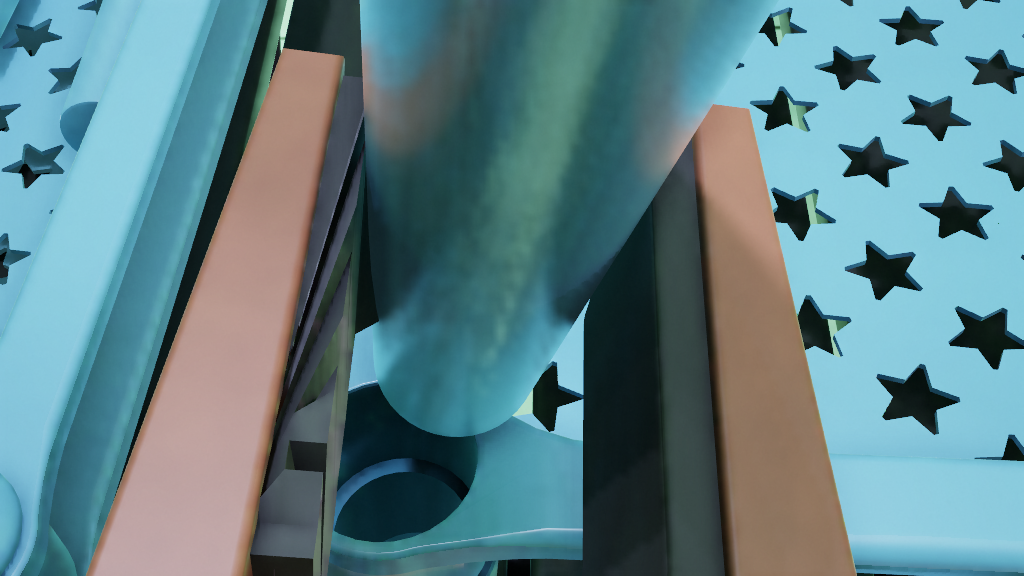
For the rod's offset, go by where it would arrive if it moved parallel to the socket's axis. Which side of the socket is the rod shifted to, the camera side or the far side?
The far side, 7.5 mm.
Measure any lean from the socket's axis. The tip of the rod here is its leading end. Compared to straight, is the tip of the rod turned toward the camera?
No
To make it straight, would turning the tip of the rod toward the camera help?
Yes
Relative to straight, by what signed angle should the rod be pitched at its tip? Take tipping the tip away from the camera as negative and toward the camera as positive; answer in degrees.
+19.7°
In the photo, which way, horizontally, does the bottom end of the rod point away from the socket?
Left
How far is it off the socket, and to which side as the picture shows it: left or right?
8.8 mm to the right
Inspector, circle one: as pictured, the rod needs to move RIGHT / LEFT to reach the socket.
Left
